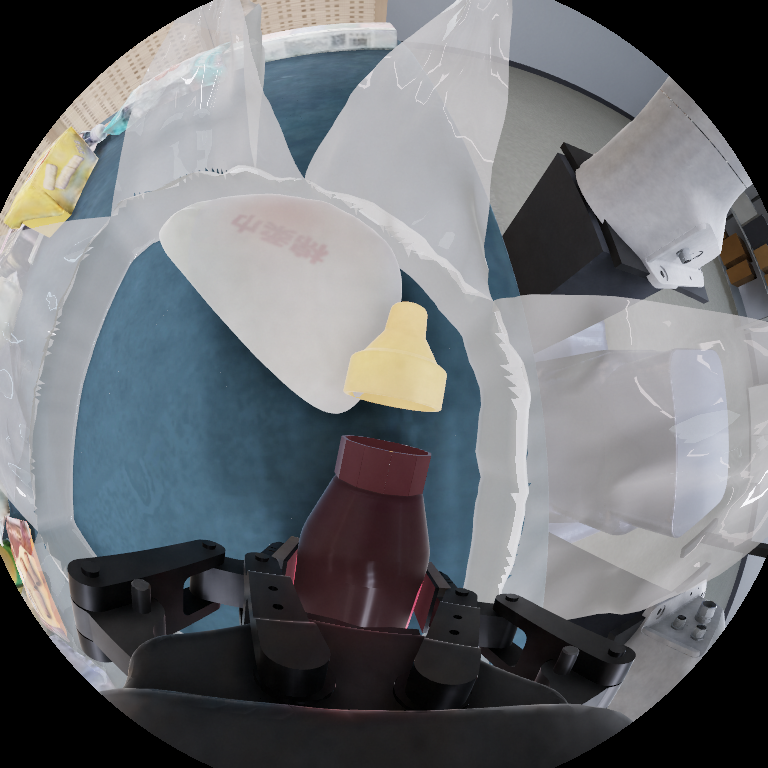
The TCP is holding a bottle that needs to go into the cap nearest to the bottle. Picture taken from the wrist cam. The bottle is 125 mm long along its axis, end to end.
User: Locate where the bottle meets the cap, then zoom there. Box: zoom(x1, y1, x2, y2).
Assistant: zoom(180, 350, 570, 740)
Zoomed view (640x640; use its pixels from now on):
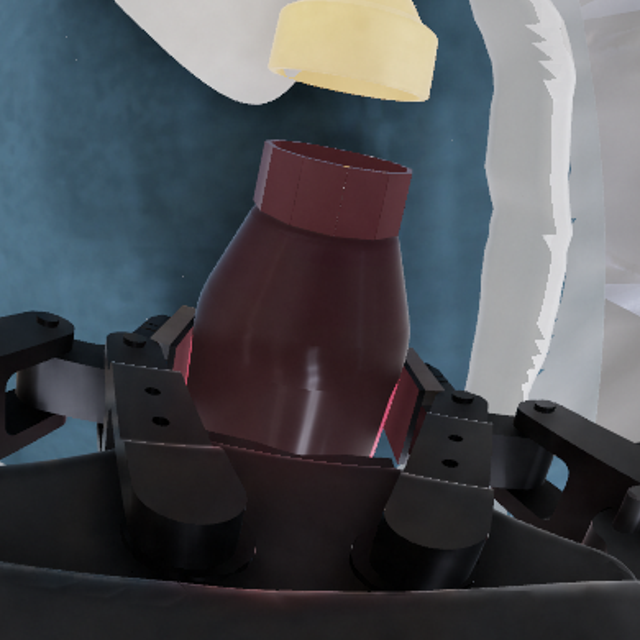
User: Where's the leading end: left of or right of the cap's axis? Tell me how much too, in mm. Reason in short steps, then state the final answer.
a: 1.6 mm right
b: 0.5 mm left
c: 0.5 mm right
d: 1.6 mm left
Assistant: Leading end at [340, 155], cap at [347, 86]
Gap along the axis ≈ 18.0 mm
Pushed straight in, it lands at [354, 84]
Its miss has a component of 6.2 px right
Scale that way ≈ 3.91 px/mm
Offset = 6.2 / 3.91 = 1.6 mm
=> a
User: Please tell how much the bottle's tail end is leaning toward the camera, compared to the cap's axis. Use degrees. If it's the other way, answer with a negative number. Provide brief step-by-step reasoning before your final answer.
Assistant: Leading end at [340, 155]
50 mm back along its center line: [300, 334]
If it were straight, that would be at [301, 339]
The difference has a component of 4.6 px away from the camera
At about 1.54 px/mm, that's 4.6 / 1.54 = 3.0 mm
Its tail end leans asin(3.0 / 50) = 3° that way, so its leading end points toward the camera
=> -3
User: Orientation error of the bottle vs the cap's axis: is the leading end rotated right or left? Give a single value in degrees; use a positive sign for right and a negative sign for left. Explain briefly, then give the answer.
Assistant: Leading end at [340, 155]
50 mm back along its center line: [300, 334]
If it were straight, that would be at [301, 339]
The difference has a component of 2.2 px left
At about 3.85 px/mm, that's 2.2 / 3.85 = 0.6 mm
Its tail end leans asin(0.6 / 50) = 1° that way, so its leading end points right
=> +1
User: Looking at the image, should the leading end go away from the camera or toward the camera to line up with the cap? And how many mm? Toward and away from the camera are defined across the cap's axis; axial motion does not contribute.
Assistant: Can't tell exactly from this view: probably between 6.0 mm toward and 12.0 mm away. A closer look or another angle would help.
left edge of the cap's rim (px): [275, 71]
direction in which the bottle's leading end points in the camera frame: [0.21, -0.97, 0.10]
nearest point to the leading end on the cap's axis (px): [334, 153]
